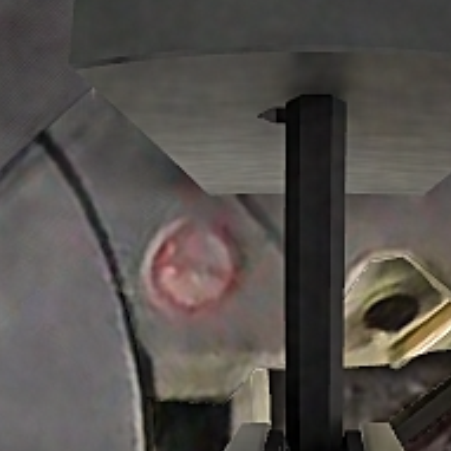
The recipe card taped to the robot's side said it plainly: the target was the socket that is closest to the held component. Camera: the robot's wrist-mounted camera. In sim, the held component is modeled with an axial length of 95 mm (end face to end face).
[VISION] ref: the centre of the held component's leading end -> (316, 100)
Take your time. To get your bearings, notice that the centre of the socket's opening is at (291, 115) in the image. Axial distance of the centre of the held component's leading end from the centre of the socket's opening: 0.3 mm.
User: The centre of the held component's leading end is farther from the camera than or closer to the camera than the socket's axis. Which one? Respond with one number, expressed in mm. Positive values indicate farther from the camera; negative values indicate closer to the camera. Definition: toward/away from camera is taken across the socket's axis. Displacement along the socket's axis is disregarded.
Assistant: -8.9
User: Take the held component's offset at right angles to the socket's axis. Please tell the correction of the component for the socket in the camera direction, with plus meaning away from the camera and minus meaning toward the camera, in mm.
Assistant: +8.9 mm
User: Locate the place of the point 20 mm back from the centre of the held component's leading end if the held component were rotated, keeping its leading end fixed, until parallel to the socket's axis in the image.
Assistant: (313, 245)
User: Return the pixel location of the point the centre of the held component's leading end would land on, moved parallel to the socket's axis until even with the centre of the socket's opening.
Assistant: (316, 98)
